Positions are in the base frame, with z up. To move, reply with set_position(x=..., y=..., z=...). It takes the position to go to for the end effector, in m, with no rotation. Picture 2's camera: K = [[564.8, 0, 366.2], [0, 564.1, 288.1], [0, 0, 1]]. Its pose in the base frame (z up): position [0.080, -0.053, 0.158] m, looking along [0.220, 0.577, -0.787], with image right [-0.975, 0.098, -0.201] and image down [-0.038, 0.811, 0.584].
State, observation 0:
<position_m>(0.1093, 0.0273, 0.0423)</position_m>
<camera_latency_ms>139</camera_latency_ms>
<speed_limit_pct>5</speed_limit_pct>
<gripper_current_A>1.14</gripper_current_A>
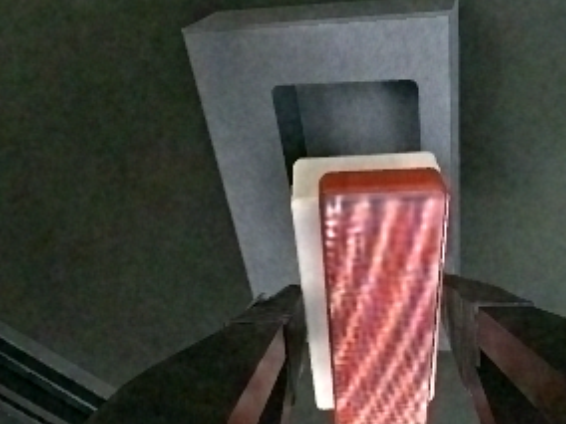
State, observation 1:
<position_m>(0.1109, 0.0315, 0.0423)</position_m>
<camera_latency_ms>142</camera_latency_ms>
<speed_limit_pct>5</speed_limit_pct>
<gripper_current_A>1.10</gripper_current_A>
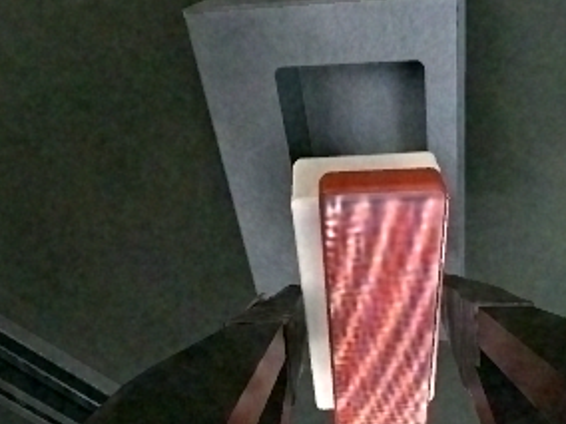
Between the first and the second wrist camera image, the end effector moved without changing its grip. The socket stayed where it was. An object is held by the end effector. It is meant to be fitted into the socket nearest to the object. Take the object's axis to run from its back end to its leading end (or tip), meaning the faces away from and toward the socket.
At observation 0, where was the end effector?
(0.1093, 0.0273, 0.0423)
